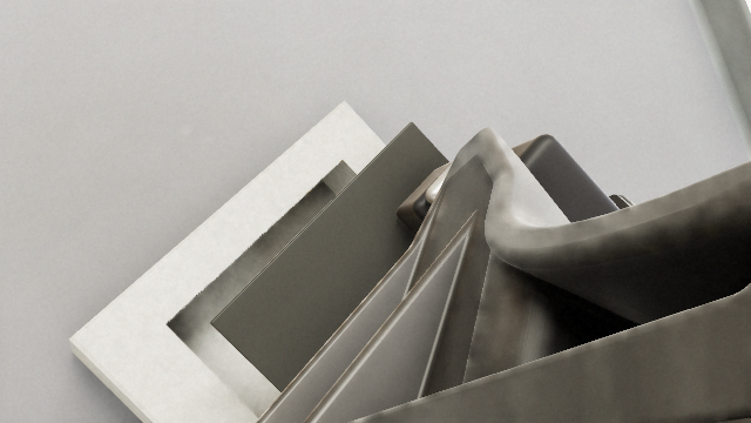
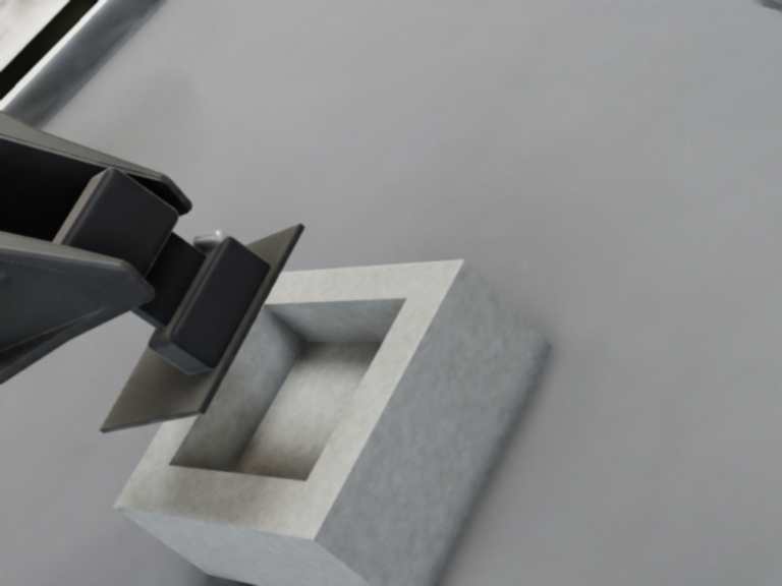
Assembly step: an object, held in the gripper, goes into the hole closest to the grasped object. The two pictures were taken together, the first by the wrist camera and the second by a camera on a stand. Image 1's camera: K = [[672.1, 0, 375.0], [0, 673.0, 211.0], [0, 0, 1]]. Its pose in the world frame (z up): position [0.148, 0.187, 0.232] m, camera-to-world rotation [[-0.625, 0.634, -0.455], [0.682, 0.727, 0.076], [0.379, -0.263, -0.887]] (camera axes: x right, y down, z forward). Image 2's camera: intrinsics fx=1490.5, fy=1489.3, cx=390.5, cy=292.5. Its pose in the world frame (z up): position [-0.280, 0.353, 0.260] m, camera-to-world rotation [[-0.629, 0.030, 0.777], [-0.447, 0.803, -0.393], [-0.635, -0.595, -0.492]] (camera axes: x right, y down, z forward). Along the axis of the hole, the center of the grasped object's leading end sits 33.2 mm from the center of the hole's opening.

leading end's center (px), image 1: [399, 301]
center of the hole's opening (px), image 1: [334, 310]
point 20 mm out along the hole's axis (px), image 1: [359, 300]
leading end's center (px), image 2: [200, 334]
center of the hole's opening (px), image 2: [283, 384]
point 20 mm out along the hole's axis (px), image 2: [237, 345]
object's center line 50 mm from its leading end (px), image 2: [54, 234]
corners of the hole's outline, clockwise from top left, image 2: [264, 304], [407, 298], [306, 481], [168, 465]
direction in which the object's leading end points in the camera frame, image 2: [0.75, 0.55, 0.37]
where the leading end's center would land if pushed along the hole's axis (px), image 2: [279, 400]
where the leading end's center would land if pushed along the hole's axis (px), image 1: [352, 318]
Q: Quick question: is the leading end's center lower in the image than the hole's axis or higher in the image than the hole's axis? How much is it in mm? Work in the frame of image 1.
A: lower, 4 mm
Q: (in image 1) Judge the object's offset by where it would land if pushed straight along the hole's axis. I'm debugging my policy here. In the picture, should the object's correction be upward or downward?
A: Upward
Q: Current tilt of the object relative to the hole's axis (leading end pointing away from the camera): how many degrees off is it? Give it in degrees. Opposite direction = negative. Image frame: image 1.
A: 7.9
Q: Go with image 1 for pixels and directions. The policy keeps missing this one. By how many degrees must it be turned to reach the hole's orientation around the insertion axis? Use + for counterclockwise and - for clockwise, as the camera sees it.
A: -1.5°
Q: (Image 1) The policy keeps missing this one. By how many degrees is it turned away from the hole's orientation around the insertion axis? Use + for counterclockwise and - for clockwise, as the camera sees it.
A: 1.5°
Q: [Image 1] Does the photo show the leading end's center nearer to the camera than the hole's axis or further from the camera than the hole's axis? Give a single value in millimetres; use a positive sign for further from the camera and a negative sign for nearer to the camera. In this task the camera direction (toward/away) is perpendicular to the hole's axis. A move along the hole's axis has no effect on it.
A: 5
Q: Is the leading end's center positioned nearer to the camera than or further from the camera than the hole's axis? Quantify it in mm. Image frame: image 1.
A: further, 5 mm
